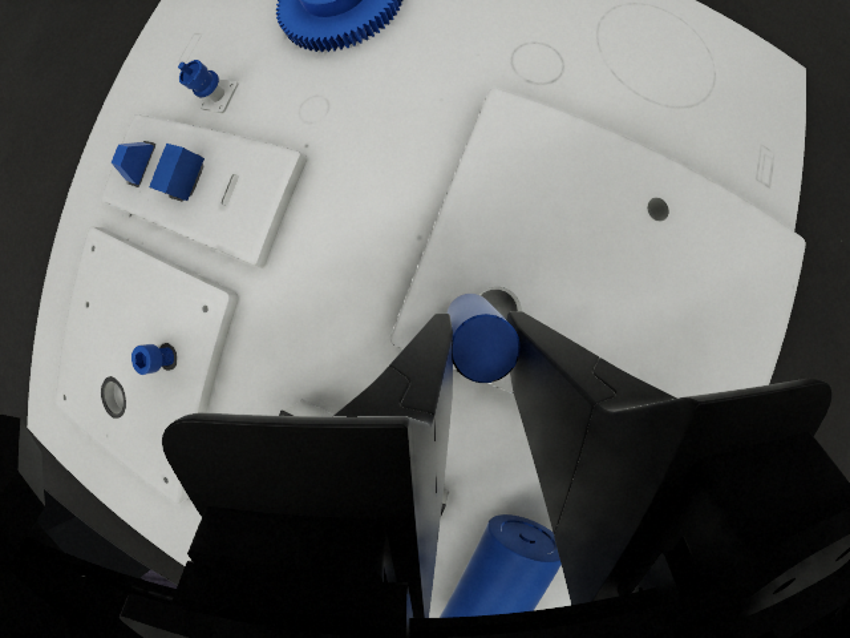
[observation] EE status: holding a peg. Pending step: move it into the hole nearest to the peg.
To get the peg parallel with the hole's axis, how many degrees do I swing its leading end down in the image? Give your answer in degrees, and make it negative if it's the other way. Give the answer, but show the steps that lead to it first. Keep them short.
Leading end at [469, 316]
30 mm back along its center line: [478, 332]
If it were straight, that would be at [467, 317]
The difference has a component of 15.6 px down in the image
At about 3.71 px/mm, that's 15.6 / 3.71 = 4.2 mm
Its rear end leans asin(4.2 / 30) = 8° that way, so its leading end points up in the image
Answer: 8
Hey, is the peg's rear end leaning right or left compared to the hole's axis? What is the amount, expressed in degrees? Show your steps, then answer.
Leading end at [469, 316]
30 mm back along its center line: [478, 332]
If it were straight, that would be at [467, 317]
The difference has a component of 11.4 px right
At about 3.7 px/mm, that's 11.4 / 3.7 = 3.1 mm
Its rear end leans asin(3.1 / 30) = 6° that way, so its leading end points left
Answer: 6° right
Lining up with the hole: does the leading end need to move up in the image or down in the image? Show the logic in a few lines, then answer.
Leading end at [469, 316], hole at [497, 311]
Gap along the axis ≈ 3.2 mm
Pushed straight in, it lands at [470, 316]
Its miss has a component of 5.4 px down in the image
Scale that way ≈ 2.88 px/mm
Offset = 5.4 / 2.88 = 1.9 mm
Answer: up
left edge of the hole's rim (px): [472, 311]
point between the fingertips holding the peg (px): [472, 331]
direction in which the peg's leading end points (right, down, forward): [0.02, -0.15, 0.99]
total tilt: 10°
